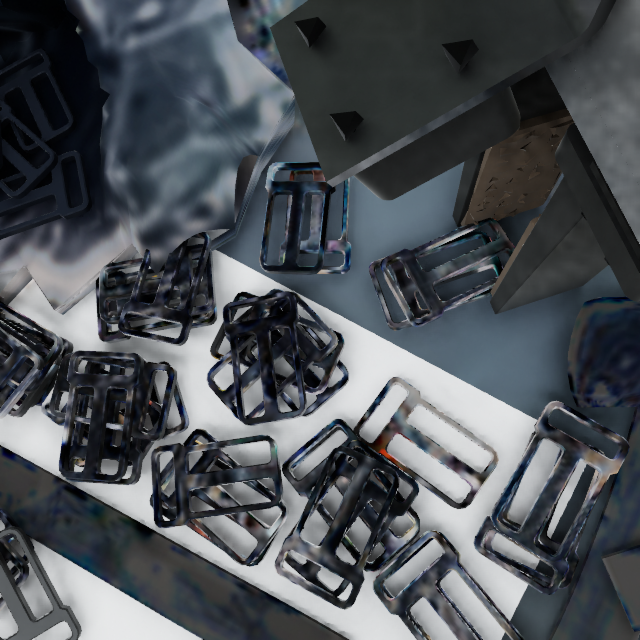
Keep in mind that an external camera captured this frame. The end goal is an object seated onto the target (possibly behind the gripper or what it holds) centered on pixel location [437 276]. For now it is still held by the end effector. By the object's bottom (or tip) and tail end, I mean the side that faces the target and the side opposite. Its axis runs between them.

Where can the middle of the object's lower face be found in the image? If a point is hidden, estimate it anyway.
(451, 269)

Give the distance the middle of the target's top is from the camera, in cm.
17.6 cm

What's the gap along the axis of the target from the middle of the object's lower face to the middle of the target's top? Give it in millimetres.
2.0 mm

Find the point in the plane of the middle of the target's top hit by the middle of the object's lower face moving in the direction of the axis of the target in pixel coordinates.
(451, 272)

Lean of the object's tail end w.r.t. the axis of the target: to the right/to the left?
right

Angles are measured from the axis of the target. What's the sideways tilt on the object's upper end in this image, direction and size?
Right, 5°

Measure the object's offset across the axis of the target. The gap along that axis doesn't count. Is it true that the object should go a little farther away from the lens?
No

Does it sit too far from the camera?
Yes.

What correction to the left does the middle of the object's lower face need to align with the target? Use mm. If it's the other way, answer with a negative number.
+3.6

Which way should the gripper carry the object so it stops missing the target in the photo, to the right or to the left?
It should carry it to the left.
